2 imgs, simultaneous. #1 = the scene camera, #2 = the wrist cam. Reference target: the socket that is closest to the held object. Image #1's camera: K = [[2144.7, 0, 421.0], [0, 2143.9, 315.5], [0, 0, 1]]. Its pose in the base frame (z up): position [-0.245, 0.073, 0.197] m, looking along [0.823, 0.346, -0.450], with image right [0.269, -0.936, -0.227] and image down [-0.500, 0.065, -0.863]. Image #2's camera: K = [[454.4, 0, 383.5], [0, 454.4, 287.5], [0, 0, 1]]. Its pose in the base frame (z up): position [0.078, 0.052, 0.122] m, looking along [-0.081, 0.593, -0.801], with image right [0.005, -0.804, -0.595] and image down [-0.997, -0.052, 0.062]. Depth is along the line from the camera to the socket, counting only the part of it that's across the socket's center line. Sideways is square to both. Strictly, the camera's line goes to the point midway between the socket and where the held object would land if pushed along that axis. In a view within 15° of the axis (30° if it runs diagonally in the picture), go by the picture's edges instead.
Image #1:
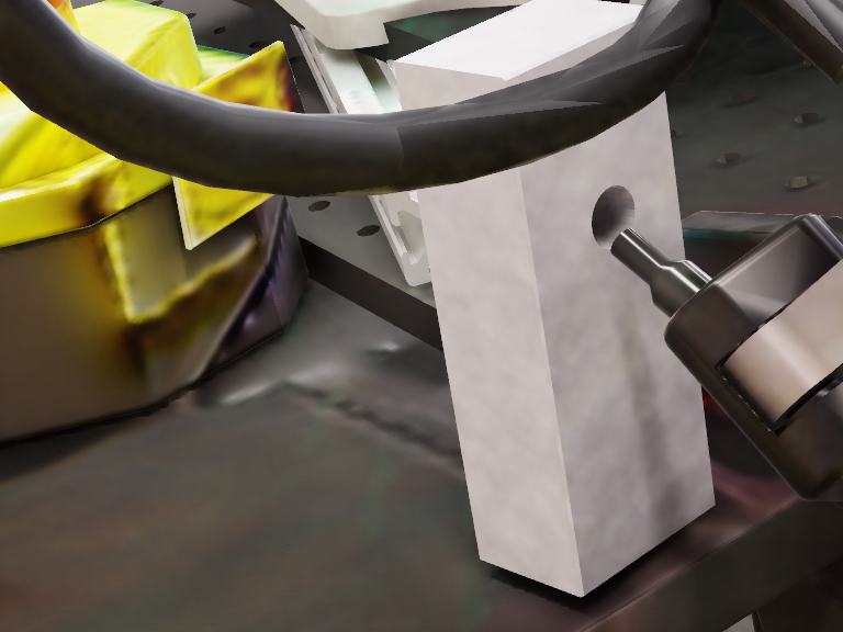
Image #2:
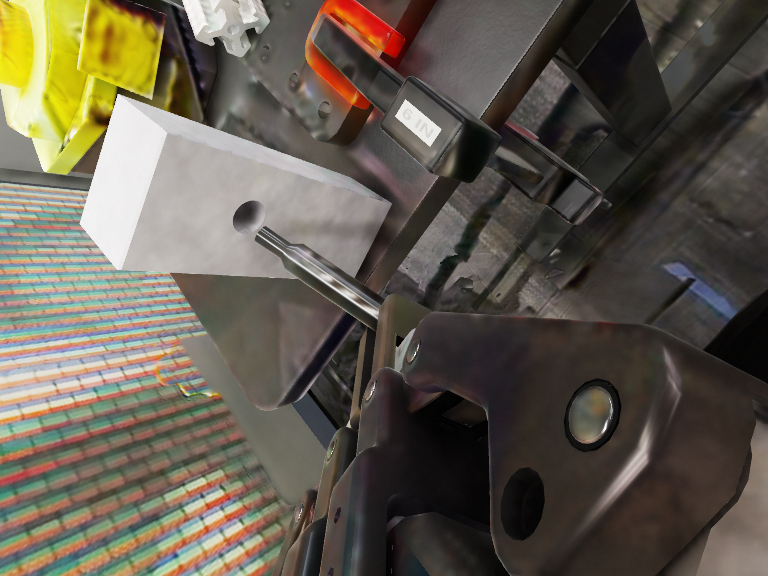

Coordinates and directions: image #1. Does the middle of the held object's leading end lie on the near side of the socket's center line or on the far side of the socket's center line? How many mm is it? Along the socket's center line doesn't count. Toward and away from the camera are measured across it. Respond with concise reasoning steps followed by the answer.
Image #1: leading end at (623, 242), socket at (613, 217)
Image #2: leading end at (260, 234), socket at (249, 217)
Let g be the gap along the axis, d the offset away from image #1's camera, and s the offset downward in image #1
s ≈ 3.9 mm
In image #1 it looks 2.6 mm out along the axis: 0.76 g + 0.65 d = 2.6
In image #2 it looks 1.8 mm across the axis (down is positive): -0.99 d + 0.11 s = 1.8
Solving: g = 4.6 mm, d = -1.4 mm
=> near side, 1.4 mm
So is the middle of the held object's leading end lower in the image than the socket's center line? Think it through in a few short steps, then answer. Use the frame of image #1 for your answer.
Leading end at (623, 242), socket at (613, 217)
Gap along the axis ≈ 4.5 mm
Pushed straight in, it lands at (604, 238)
Its miss has a component of 22.1 px toward the bottom of the picture
Scale that way ≈ 5.61 px/mm
Offset = 22.1 / 5.61 = 3.9 mm
=> yes
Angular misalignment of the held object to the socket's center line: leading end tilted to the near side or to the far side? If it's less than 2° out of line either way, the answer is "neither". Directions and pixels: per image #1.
near side
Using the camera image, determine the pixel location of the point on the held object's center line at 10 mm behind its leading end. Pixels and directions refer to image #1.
(662, 274)
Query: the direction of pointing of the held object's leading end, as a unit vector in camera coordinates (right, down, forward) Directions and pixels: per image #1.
[-0.63, -0.58, 0.52]
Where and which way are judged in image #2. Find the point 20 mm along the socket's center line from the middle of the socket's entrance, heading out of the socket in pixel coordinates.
(287, 248)
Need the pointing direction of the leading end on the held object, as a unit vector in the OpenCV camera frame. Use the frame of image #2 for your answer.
[-0.83, -0.56, 0.06]
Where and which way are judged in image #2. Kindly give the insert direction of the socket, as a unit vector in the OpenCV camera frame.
[-0.70, -0.53, 0.48]
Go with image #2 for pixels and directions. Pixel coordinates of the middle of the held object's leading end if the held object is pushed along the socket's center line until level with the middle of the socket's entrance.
(252, 227)
